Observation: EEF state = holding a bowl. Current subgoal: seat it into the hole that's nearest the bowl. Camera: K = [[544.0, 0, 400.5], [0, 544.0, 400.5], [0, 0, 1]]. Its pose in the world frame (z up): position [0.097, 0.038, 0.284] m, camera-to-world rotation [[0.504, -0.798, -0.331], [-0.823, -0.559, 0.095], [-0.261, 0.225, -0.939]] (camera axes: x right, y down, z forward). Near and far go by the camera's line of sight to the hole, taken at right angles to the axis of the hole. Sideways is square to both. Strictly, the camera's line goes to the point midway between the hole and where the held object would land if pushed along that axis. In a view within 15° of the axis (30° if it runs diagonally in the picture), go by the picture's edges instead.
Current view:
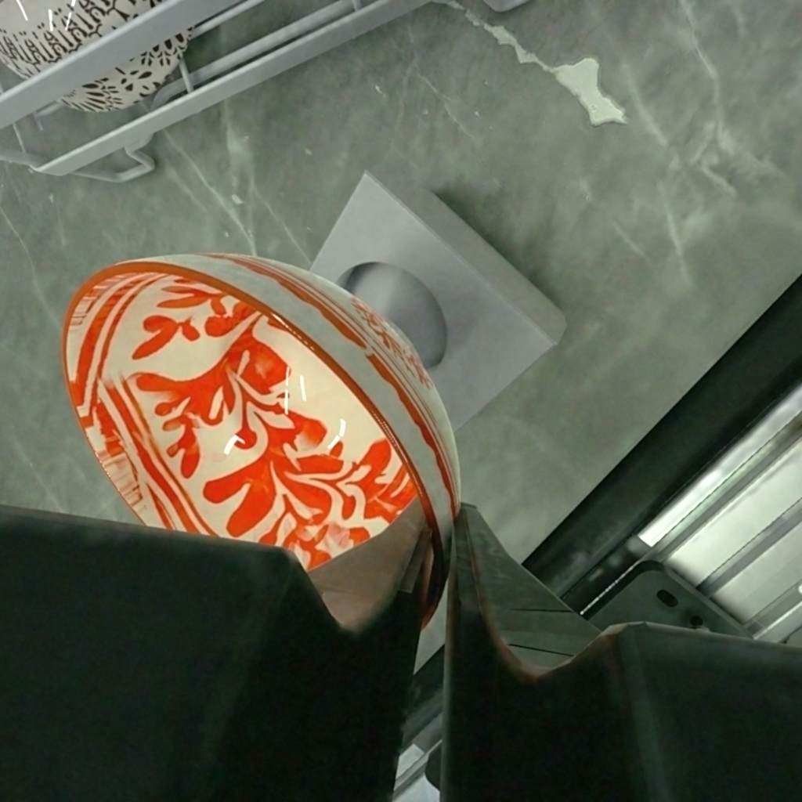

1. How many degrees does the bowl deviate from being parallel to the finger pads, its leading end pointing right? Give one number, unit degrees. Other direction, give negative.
19
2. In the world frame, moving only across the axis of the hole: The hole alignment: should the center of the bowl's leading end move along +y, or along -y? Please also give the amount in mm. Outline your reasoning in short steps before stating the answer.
Move down in the image ≈ -6.3 mm, along [-0.28, -0.95, -0.11]
Move farther from the camera ≈ 12.5 mm, along [-0.89, 0.30, -0.34]
y: -6.3 × -0.95 + 12.5 × 0.3 = 9.7 mm
Final answer: 9.7 mm +y
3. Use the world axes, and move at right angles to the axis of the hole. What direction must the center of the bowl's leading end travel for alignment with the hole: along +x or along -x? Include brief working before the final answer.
Move down in the image ≈ -6.3 mm, along [-0.28, -0.95, -0.11]
Move farther from the camera ≈ 12.5 mm, along [-0.89, 0.30, -0.34]
x: -6.3 × -0.28 + 12.5 × -0.89 = -9.4 mm
Final answer: -x
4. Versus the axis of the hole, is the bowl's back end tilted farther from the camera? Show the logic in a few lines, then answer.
Leading end at (363, 370)
50 mm back along its center line: (266, 457)
If it were straight, that would be at (272, 456)
The difference has a component of 5.1 px farther from the camera
At about 2.27 px/mm, that's 5.1 / 2.27 = 2.2 mm
Its back end leans asin(2.2 / 50) = 3° that way, so its leading end points closer to the camera
Final answer: Yes
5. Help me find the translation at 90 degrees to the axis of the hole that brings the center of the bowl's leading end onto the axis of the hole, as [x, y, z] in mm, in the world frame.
[-9.3, 9.7, -3.6]
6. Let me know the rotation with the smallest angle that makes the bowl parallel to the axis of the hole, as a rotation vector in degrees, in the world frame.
[2, 2, 1]
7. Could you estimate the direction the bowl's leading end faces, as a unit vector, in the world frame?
[0.40, -0.03, -0.92]
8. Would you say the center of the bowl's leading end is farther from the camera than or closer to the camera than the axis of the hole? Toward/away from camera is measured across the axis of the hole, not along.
Closer
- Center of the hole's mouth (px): (385, 326)
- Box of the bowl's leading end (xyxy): [305, 302, 427, 429]
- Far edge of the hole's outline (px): (349, 360)
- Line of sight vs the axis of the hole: 37°
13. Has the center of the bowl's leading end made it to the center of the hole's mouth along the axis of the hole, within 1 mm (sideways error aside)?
No
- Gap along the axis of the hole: 41.8 mm
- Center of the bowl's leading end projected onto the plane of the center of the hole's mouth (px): (414, 321)
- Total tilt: 3°
